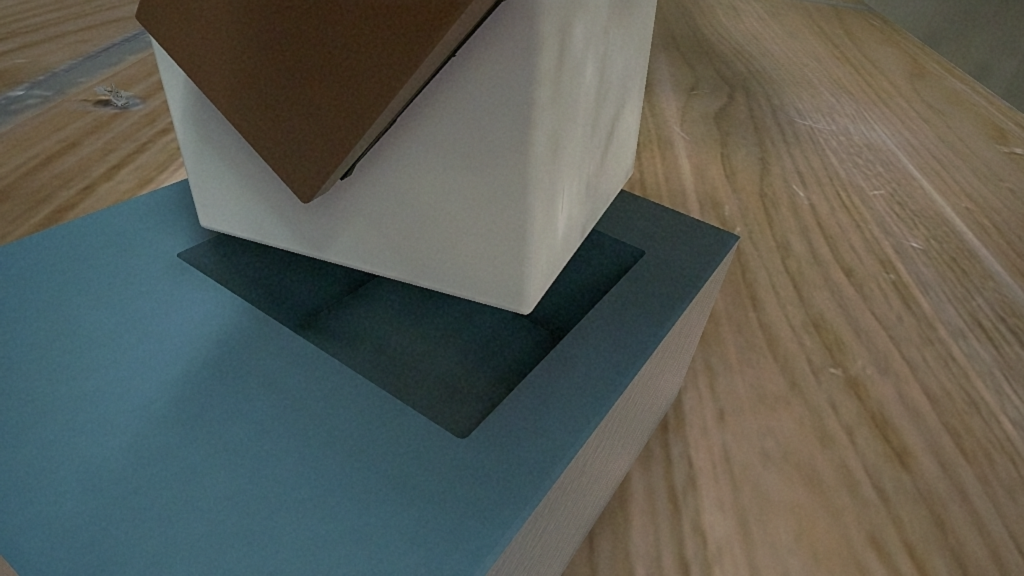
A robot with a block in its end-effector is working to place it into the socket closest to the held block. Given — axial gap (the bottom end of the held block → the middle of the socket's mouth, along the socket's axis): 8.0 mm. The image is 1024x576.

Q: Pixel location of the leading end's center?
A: (439, 198)

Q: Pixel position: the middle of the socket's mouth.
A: (428, 253)

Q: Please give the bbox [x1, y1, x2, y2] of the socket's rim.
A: [173, 148, 647, 441]

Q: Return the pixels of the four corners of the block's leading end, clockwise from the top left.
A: (198, 228), (388, 130), (633, 174), (528, 318)

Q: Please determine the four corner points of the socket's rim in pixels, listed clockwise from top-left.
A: (173, 254), (409, 148), (647, 251), (463, 441)

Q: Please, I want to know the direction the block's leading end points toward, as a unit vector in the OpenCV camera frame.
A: [-0.03, 0.84, 0.54]

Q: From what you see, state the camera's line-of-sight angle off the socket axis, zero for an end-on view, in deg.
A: 55 degrees

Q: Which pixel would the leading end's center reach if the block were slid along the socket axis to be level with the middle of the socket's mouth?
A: (437, 238)

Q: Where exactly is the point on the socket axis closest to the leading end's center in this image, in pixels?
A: (430, 213)

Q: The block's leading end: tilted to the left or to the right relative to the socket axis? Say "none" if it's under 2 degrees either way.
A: right

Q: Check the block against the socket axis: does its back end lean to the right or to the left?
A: left

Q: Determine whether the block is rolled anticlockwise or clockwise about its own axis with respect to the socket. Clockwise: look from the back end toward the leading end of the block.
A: anticlockwise

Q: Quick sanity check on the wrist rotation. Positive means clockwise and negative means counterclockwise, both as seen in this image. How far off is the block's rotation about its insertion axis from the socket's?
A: -10°

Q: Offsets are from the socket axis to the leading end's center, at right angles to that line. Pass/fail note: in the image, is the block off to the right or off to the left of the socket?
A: Off to the right

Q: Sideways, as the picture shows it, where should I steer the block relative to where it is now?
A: Further left

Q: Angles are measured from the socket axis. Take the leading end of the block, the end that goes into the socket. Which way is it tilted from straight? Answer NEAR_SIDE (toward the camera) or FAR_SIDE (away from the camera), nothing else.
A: NEAR_SIDE

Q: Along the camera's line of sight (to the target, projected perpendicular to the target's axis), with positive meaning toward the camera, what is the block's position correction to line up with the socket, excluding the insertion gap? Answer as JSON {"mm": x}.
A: {"mm": 5}

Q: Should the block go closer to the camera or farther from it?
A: Closer
